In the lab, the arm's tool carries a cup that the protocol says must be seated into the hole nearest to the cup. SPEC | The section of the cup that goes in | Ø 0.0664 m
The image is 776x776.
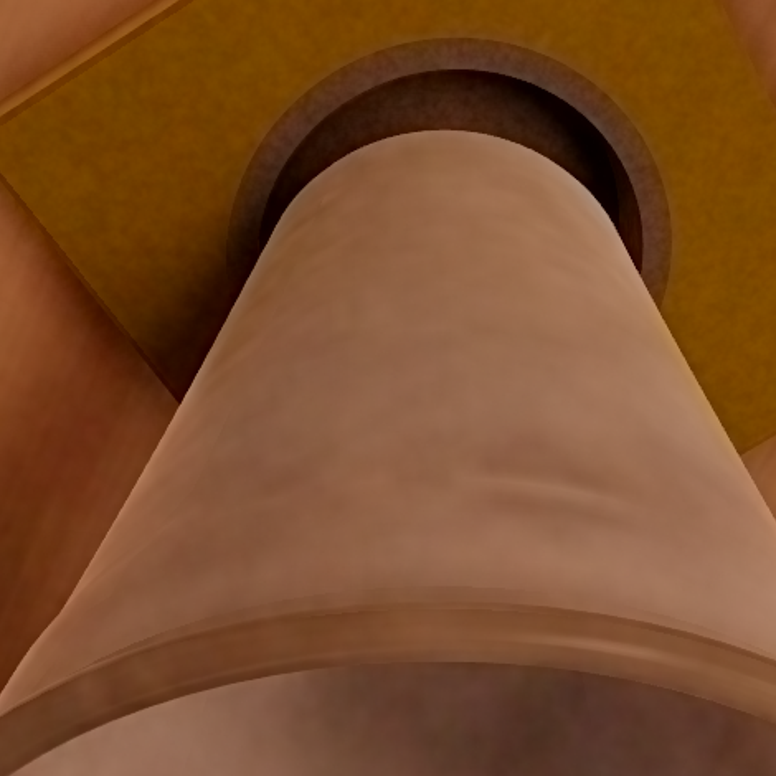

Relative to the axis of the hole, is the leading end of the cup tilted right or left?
Right
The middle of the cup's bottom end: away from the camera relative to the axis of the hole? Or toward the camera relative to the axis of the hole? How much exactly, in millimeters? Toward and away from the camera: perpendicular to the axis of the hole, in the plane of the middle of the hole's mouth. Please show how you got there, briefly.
Leading end at [446, 291], hole at [453, 262]
Gap along the axis ≈ 16.0 mm
Pushed straight in, it lands at [435, 259]
Its miss has a component of 8.3 px toward the camera
Scale that way ≈ 5.17 px/mm
Offset = 8.3 / 5.17 = 1.6 mm
=> Toward, 1.6 mm
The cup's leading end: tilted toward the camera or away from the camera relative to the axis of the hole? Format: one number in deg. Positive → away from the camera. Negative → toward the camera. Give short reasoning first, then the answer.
Leading end at [446, 291]
50 mm back along its center line: [444, 482]
If it were straight, that would be at [489, 423]
The difference has a component of 45.5 px away from the camera
At about 6.41 px/mm, that's 45.5 / 6.41 = 7.1 mm
Its back end leans asin(7.1 / 50) = 8° that way, so its leading end points toward the camera
=> -8
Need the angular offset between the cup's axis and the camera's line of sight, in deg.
32°
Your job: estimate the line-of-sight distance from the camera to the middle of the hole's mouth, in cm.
24.6 cm
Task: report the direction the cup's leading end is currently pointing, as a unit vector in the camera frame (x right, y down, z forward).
[-0.01, -0.54, 0.84]
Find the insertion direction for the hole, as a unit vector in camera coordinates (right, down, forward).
[-0.14, -0.37, 0.92]
